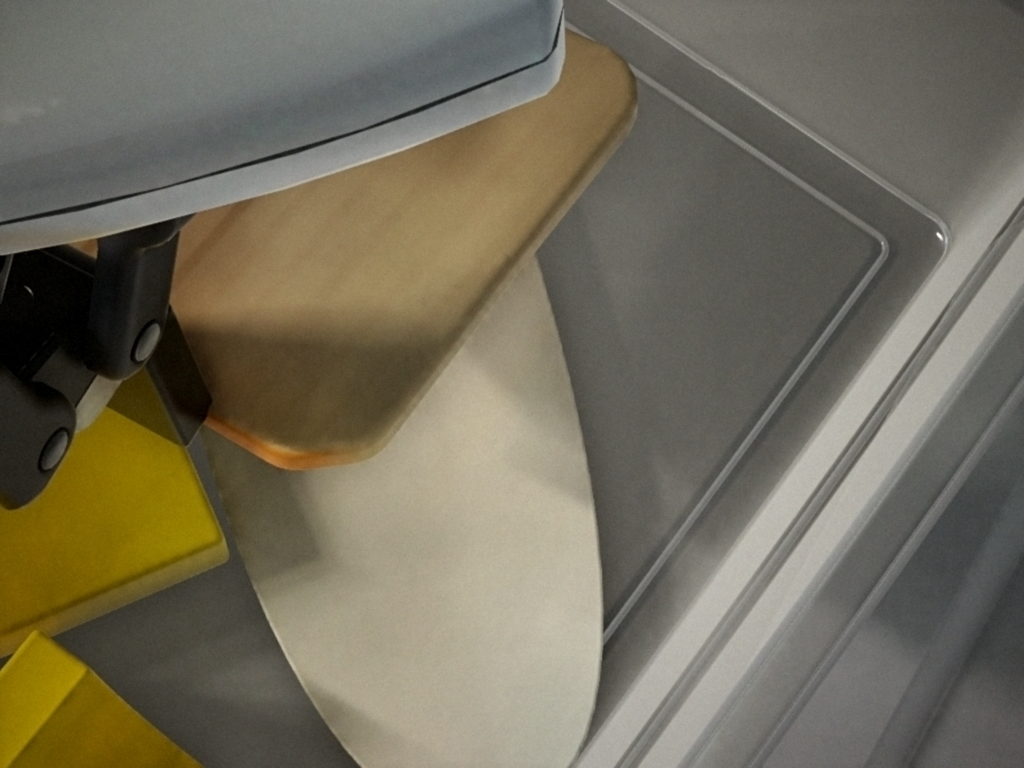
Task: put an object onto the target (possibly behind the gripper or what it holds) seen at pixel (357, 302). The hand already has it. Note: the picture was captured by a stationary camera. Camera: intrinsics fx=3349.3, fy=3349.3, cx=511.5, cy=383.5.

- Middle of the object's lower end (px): (318, 186)
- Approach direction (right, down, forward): [-0.01, 0.29, 0.96]
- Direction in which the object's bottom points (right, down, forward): [0.00, 0.31, 0.95]

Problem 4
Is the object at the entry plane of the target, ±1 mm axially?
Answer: No
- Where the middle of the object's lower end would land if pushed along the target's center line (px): (331, 280)

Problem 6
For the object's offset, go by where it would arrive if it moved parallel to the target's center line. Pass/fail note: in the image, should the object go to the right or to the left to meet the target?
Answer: To the right

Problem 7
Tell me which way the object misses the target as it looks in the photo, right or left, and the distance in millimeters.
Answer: Left, 3.4 millimeters

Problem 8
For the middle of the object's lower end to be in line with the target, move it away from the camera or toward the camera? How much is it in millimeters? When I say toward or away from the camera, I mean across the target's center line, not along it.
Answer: Toward, 3.9 mm

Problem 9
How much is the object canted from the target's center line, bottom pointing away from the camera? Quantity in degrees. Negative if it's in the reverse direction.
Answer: -1
